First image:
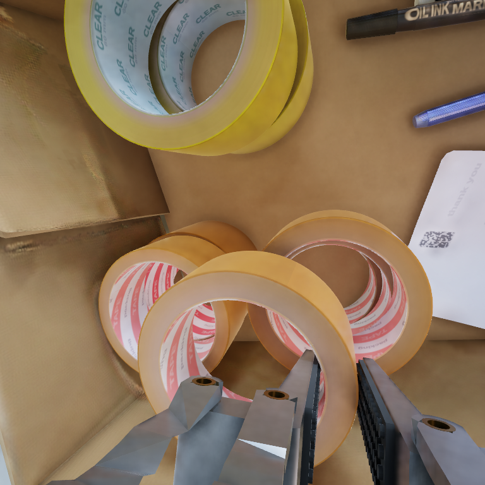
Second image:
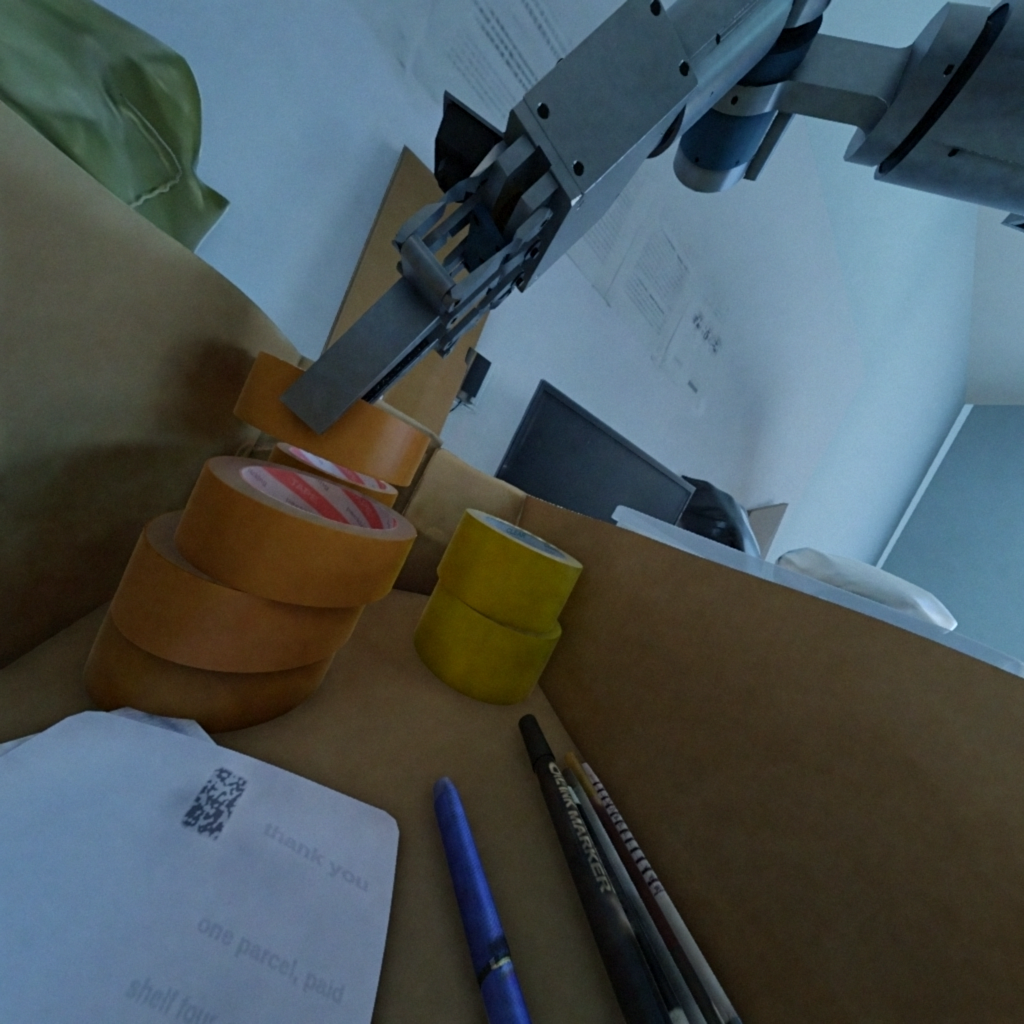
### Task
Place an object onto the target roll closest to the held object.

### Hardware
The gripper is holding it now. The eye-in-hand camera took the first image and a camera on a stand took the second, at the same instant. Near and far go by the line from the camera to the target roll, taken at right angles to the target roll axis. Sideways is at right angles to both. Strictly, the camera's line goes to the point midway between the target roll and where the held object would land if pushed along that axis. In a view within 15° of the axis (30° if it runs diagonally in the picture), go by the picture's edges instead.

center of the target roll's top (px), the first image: [332, 305]
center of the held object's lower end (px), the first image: [255, 340]
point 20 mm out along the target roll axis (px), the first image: [332, 321]
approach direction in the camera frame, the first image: [0.26, -0.20, 0.94]
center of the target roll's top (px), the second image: [328, 497]
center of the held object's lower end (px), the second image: [332, 452]
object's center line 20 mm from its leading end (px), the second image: [345, 423]
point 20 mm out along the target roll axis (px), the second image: [344, 464]
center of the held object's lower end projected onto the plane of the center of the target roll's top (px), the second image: [320, 478]
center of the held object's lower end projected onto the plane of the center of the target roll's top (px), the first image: [262, 324]
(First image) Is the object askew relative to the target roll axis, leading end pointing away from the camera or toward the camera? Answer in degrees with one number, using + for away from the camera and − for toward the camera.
-0.1
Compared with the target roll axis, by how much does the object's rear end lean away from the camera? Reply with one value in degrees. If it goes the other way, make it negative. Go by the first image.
0.1
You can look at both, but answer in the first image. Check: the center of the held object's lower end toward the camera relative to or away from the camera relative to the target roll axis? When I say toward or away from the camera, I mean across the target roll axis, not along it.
away
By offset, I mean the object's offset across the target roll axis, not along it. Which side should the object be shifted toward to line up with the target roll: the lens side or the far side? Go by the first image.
the lens side
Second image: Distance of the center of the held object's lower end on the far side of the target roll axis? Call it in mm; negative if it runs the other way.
42
